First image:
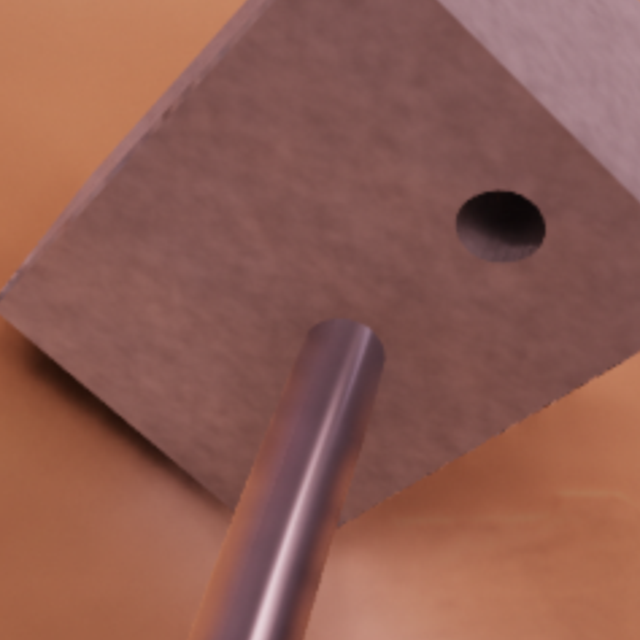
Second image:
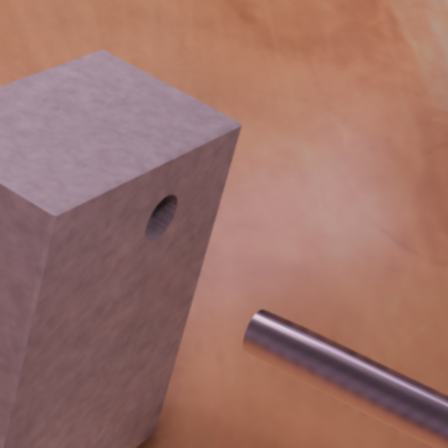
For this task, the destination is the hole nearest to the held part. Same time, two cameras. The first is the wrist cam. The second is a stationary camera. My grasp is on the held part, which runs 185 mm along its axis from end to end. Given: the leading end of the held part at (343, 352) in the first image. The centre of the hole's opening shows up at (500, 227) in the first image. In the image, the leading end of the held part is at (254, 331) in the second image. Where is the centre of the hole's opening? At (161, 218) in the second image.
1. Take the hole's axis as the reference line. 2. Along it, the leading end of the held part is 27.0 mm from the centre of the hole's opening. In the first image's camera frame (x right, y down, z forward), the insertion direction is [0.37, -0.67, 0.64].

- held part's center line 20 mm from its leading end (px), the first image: (300, 494)
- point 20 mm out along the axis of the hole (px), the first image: (457, 341)
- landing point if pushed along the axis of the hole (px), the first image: (414, 198)
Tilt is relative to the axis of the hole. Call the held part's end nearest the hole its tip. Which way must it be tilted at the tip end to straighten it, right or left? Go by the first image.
right
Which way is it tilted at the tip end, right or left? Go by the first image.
left
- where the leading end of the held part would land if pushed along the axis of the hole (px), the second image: (128, 254)
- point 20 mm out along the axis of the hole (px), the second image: (253, 271)
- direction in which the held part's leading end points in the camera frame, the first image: [0.28, -0.65, 0.70]
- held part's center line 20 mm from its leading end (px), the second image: (361, 379)
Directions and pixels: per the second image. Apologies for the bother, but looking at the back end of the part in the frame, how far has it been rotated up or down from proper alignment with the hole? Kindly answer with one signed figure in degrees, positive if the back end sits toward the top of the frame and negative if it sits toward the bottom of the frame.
+6°
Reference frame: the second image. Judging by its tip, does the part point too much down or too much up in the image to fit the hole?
down
